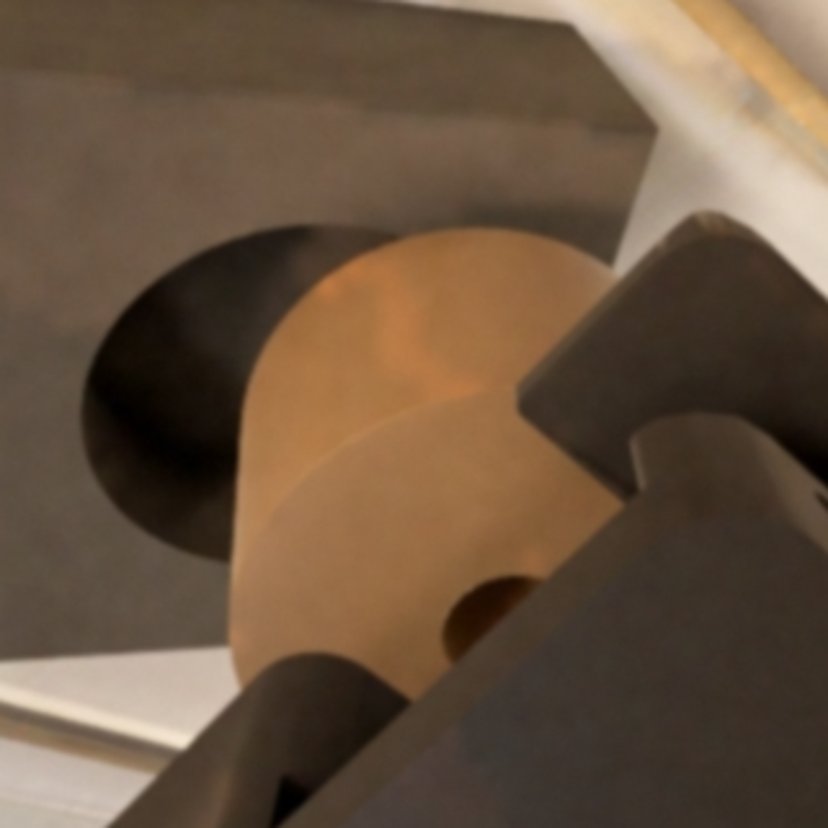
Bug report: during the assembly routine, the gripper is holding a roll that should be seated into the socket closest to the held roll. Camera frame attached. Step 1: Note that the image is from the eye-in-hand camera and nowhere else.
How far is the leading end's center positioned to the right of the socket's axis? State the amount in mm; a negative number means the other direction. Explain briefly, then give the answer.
Leading end at (467, 436), socket at (303, 412)
Gap along the axis ≈ 18.0 mm
Pushed straight in, it lands at (436, 367)
Its miss has a component of 140.3 px to the right
Scale that way ≈ 6.13 px/mm
Offset = 140.3 / 6.13 = 22.9 mm
So: 22.9
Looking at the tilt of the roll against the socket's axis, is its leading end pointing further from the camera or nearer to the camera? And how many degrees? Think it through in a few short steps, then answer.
If it were straight, the roll would be seen about 43° from end-on
It's seen about 31° from end-on
Its tail end leans 43 - 31 = 12° nearer to the camera, so its leading end points further from the camera
So: Further, 12 degrees
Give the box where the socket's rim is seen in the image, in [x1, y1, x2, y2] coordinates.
[81, 224, 506, 565]
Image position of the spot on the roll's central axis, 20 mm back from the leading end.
(483, 508)
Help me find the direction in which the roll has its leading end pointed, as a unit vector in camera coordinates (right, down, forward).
[-0.13, -0.54, 0.83]
